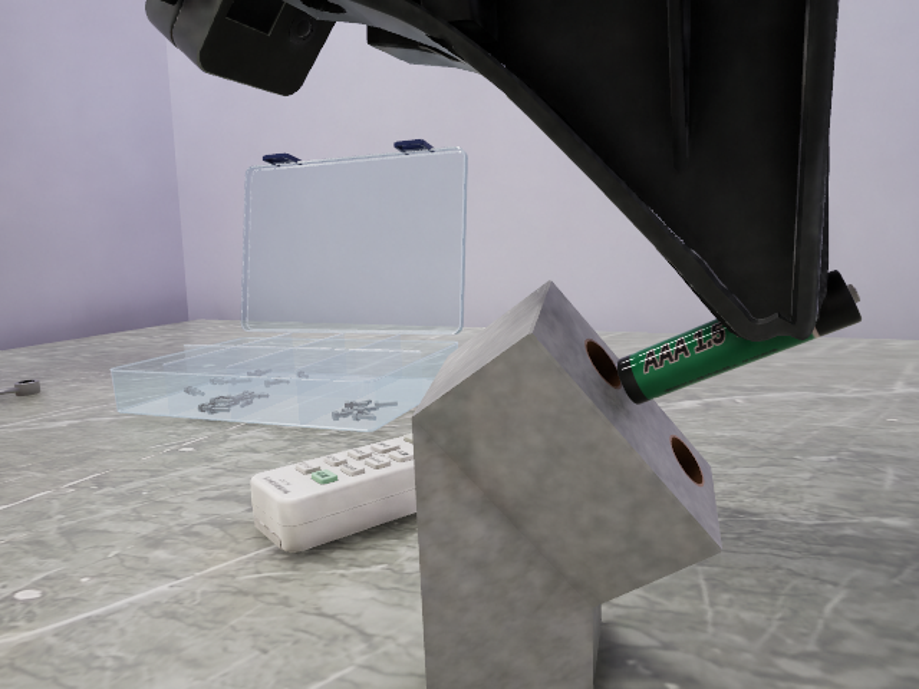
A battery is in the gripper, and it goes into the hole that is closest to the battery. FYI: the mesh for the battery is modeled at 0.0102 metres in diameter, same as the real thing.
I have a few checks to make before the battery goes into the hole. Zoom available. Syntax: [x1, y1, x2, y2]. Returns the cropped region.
[550, 320, 800, 570]
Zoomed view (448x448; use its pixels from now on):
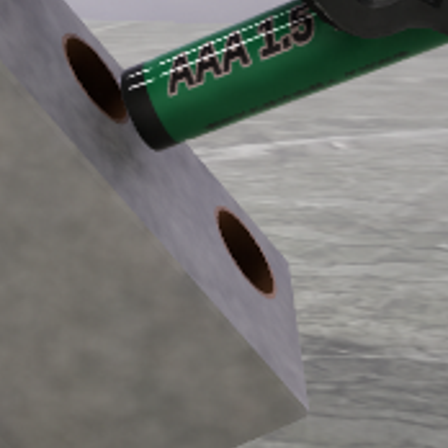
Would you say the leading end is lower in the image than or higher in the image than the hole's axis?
lower
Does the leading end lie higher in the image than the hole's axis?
no
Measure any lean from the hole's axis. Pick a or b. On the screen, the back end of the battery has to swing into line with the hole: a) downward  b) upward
b
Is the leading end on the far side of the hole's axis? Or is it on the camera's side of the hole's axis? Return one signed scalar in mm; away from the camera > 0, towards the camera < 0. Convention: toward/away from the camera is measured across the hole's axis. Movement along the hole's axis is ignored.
-4
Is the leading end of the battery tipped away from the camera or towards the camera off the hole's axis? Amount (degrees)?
towards, 1.8°
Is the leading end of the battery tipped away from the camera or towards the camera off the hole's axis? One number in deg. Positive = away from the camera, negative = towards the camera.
-1.8
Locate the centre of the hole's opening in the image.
[96, 78]
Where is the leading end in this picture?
[136, 112]
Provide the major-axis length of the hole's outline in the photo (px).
97 px
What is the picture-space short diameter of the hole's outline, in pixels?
31 px
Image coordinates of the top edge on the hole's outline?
[69, 37]
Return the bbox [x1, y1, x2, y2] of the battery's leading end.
[115, 71, 157, 154]
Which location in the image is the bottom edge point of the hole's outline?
[123, 119]
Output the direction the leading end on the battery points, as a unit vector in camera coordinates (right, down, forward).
[-0.80, 0.39, 0.46]
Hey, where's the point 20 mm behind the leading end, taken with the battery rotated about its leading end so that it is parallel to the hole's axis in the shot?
[290, 18]
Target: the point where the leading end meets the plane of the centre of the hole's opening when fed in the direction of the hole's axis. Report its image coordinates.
[114, 126]
